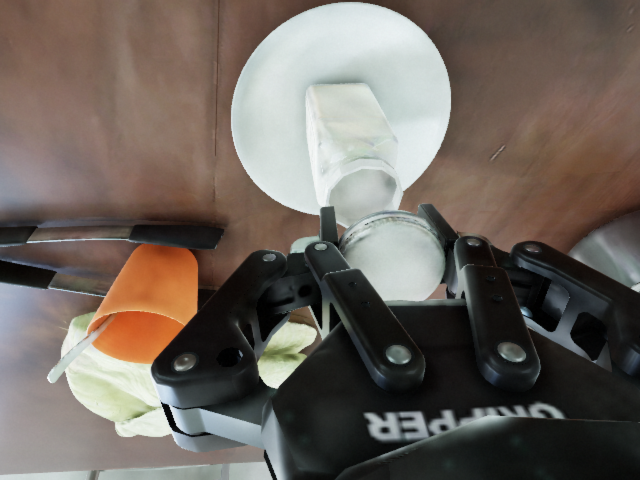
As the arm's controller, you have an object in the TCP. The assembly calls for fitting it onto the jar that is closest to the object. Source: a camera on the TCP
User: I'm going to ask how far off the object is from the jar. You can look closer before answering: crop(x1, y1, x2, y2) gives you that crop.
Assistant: crop(290, 100, 490, 300)
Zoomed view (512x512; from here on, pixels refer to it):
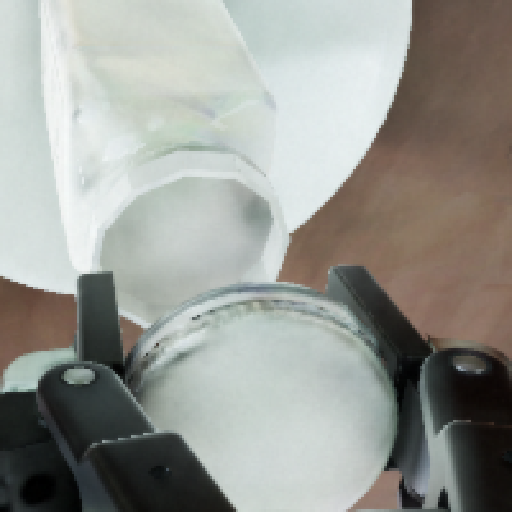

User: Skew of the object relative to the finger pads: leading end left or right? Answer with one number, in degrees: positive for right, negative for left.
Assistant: 1
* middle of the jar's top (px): (189, 256)

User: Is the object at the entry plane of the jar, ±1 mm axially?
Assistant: no
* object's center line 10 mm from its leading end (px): (260, 439)

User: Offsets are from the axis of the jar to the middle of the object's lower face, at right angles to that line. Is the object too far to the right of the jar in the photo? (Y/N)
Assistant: Y
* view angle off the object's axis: 34°
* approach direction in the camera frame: [-0.10, -0.69, 0.72]

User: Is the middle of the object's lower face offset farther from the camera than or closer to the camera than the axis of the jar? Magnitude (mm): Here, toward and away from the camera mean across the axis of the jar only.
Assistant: 3 mm farther
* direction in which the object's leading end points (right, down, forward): [-0.01, -0.48, 0.88]

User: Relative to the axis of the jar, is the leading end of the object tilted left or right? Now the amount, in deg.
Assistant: 0°

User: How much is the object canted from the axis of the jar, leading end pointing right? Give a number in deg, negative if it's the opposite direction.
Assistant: 0
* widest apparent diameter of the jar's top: 203 px
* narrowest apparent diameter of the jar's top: 155 px

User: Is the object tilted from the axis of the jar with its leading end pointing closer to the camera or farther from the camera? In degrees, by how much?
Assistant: 16° farther
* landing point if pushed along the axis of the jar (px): (201, 264)
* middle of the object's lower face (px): (248, 404)
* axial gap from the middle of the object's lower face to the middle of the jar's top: 37 mm
